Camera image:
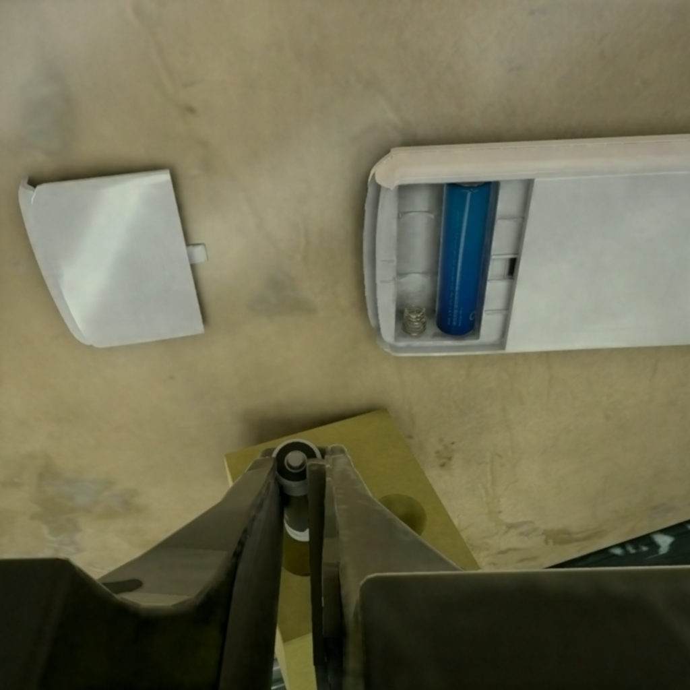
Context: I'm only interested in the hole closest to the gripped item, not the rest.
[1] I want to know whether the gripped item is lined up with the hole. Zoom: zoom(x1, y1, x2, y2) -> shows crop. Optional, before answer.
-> zoom(190, 400, 460, 670)
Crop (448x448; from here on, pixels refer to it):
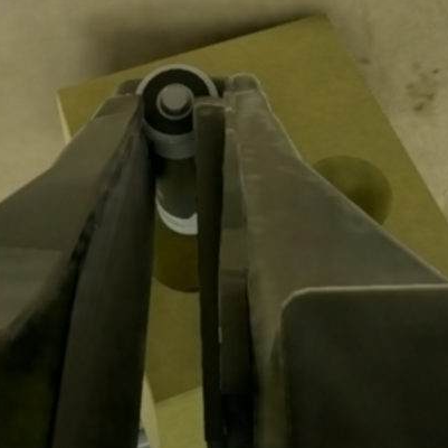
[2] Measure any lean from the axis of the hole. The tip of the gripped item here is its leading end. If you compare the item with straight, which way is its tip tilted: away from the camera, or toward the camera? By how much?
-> Away from the camera, 17 degrees
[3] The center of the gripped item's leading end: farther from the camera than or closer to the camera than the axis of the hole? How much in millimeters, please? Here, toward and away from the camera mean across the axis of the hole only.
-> Farther, 4.6 mm
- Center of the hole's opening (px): (193, 246)
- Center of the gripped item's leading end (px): (191, 201)
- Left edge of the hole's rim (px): (143, 251)
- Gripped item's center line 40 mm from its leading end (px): (176, 108)
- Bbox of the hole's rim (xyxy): [143, 203, 242, 292]
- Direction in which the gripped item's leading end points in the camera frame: [-0.01, 0.52, 0.85]
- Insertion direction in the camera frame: [0.00, 0.75, 0.66]
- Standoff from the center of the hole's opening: 5.2 mm
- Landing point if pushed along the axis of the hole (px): (192, 220)
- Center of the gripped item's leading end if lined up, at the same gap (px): (191, 227)
